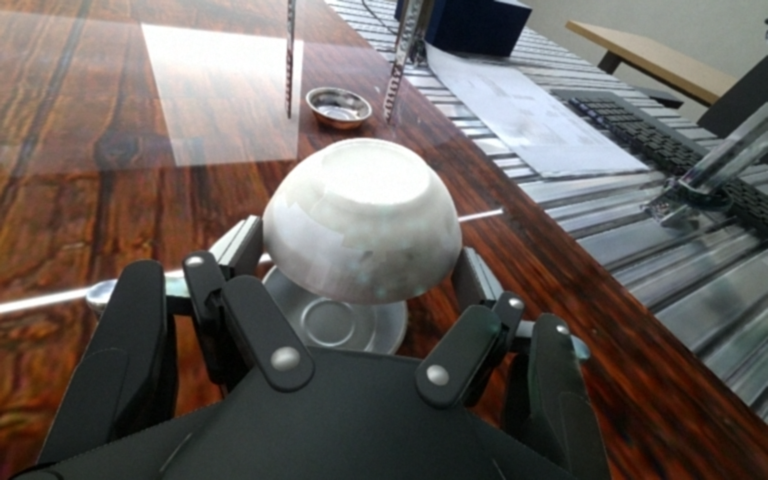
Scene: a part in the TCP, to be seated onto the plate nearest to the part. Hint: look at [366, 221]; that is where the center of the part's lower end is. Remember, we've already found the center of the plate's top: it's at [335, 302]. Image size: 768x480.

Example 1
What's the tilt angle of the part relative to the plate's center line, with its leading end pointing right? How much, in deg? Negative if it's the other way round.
5

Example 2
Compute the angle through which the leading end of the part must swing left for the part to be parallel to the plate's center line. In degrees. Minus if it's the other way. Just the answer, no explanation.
5

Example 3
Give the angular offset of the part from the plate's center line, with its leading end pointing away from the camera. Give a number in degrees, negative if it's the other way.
-1

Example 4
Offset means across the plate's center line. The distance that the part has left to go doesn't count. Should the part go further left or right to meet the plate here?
left

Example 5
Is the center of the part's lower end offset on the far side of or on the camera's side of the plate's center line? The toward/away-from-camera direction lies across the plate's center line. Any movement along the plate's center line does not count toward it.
Far side

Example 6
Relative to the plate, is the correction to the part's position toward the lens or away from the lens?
Toward the lens

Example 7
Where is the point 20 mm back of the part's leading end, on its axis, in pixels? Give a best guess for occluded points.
[371, 190]

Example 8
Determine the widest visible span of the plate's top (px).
155

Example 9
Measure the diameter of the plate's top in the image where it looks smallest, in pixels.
135

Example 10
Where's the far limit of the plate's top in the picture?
[351, 247]

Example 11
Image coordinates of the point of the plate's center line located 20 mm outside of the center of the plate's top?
[341, 279]

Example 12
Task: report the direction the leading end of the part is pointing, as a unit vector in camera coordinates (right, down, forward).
[-0.15, 0.69, 0.70]

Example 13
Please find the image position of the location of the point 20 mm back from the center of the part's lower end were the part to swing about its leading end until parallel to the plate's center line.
[375, 191]

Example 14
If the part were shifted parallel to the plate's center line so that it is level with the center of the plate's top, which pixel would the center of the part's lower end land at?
[356, 257]
